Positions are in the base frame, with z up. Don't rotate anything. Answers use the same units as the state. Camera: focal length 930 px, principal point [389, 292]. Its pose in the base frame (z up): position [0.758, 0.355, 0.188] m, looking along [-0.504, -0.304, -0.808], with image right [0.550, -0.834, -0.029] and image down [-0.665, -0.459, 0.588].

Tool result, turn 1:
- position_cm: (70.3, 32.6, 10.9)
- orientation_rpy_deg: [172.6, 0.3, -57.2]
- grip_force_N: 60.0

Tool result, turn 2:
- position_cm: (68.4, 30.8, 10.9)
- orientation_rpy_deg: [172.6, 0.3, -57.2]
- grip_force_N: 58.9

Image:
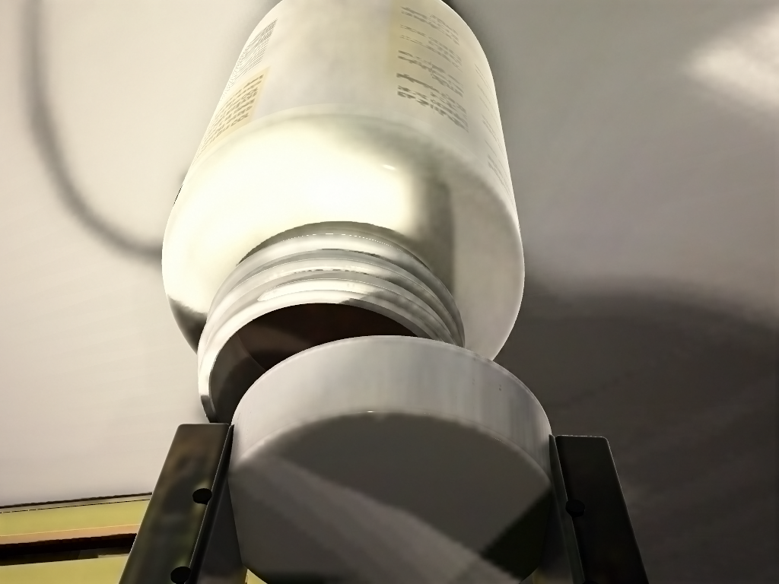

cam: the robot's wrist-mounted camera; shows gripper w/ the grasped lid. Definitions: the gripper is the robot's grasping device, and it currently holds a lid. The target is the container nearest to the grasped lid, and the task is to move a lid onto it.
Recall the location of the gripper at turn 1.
(70.3, 32.6, 10.9)
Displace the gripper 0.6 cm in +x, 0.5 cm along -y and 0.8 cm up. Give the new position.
(69.0, 30.3, 11.7)
